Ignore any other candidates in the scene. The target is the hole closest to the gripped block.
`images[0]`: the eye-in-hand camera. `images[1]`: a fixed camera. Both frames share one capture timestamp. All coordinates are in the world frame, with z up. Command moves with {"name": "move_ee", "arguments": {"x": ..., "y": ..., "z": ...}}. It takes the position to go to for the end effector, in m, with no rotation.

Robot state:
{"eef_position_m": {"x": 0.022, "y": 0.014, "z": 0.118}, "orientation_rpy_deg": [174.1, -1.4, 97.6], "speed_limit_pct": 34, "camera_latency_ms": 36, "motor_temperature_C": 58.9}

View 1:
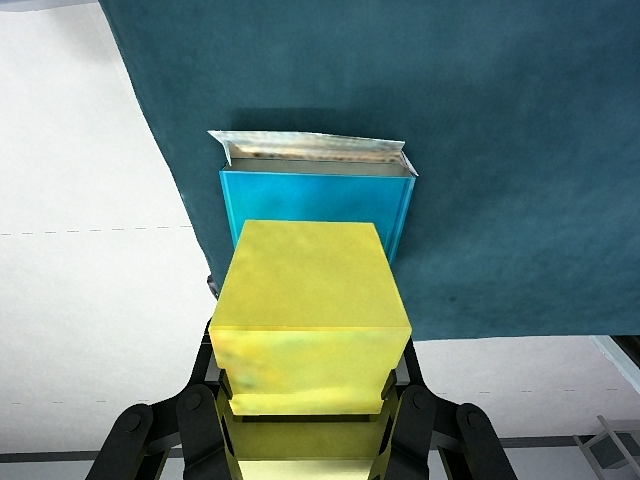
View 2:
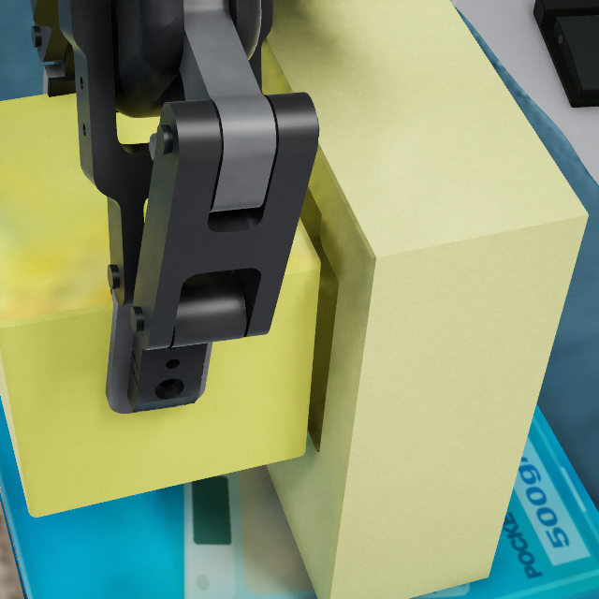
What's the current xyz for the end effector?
{"x": 0.022, "y": 0.014, "z": 0.118}
